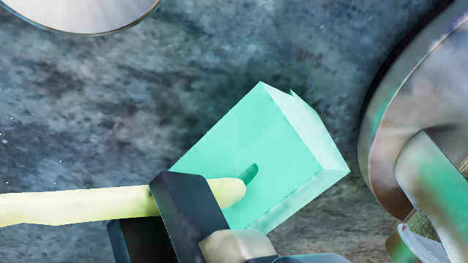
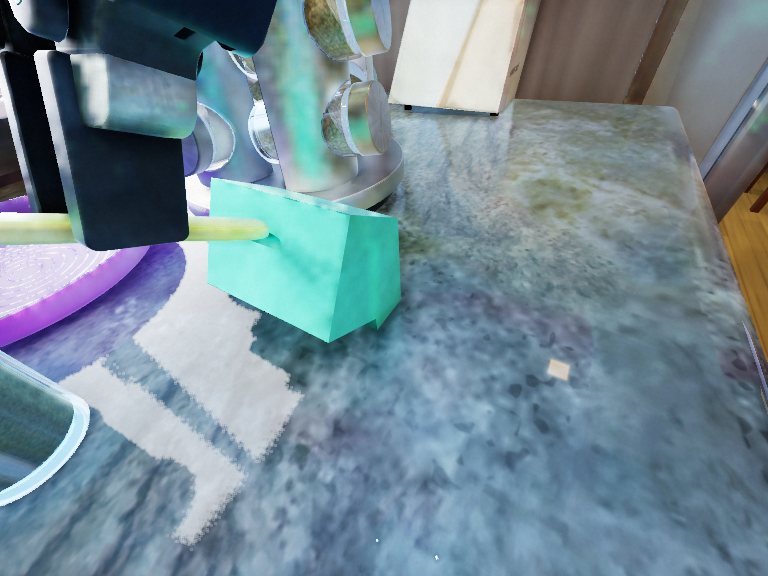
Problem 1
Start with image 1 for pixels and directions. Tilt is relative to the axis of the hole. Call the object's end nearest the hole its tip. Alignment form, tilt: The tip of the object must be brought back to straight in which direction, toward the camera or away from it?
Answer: The tip must be brought back 3° away from the camera.
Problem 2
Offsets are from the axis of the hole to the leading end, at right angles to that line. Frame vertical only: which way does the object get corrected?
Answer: Toward the top
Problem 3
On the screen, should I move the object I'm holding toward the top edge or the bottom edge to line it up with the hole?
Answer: top
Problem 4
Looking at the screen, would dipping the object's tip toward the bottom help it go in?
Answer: Yes
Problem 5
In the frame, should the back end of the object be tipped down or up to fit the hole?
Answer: up
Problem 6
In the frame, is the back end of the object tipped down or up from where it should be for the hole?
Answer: down
